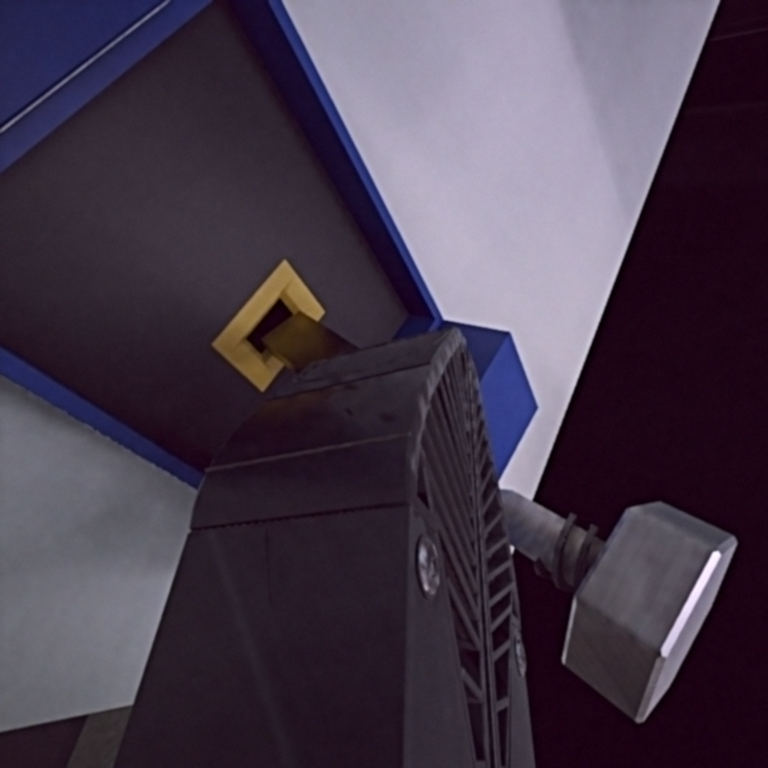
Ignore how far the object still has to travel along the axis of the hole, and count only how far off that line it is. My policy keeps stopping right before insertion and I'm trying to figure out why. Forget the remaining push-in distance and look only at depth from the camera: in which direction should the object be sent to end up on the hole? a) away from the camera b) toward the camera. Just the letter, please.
b

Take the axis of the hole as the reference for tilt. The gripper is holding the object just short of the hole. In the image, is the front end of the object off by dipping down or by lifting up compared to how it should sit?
up

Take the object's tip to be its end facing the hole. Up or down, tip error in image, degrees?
Up 11°

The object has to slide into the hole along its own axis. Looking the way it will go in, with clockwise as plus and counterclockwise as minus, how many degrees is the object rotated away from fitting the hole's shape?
+9°

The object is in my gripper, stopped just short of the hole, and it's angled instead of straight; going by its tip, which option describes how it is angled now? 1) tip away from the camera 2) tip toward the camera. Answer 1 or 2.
1

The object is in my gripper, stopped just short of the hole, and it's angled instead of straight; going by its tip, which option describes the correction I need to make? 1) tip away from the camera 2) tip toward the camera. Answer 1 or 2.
2

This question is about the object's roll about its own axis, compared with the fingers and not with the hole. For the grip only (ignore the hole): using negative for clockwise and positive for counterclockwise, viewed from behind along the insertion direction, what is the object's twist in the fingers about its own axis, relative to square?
-8°

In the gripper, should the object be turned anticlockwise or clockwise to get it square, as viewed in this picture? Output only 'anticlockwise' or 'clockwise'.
anticlockwise

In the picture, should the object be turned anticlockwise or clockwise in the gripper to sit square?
anticlockwise
